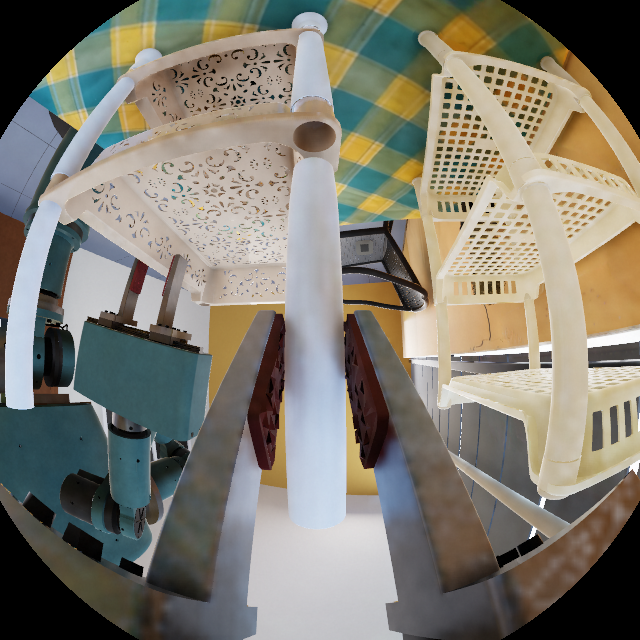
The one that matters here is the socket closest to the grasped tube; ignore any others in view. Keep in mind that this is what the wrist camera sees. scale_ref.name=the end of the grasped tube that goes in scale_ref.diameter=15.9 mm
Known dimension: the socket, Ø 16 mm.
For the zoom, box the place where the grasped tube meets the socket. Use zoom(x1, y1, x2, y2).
zoom(180, 60, 430, 310)
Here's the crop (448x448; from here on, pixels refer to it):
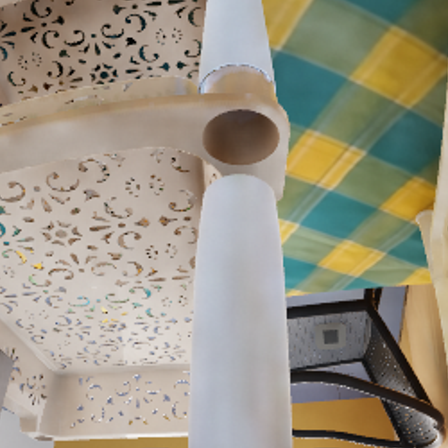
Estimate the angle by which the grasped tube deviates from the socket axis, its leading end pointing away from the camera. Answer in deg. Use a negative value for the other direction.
1
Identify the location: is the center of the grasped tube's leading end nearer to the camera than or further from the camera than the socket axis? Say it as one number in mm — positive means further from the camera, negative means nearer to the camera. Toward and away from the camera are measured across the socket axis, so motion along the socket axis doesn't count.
8.8
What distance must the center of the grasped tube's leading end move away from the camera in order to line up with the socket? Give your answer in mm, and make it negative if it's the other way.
-8.8
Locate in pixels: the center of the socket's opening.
(240, 138)
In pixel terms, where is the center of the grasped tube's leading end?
(239, 197)
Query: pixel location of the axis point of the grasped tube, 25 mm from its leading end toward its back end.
(239, 292)
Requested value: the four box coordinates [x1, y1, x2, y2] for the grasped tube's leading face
[203, 173, 274, 220]
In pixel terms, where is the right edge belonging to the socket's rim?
(280, 138)
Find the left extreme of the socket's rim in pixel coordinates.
(201, 139)
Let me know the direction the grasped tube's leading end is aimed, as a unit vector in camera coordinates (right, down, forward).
[-0.01, -0.98, 0.18]
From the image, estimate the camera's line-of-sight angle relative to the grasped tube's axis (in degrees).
46
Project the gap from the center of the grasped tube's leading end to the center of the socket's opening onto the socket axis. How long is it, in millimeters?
10.2 mm
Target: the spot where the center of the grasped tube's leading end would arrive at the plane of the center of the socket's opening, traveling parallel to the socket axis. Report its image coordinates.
(238, 166)
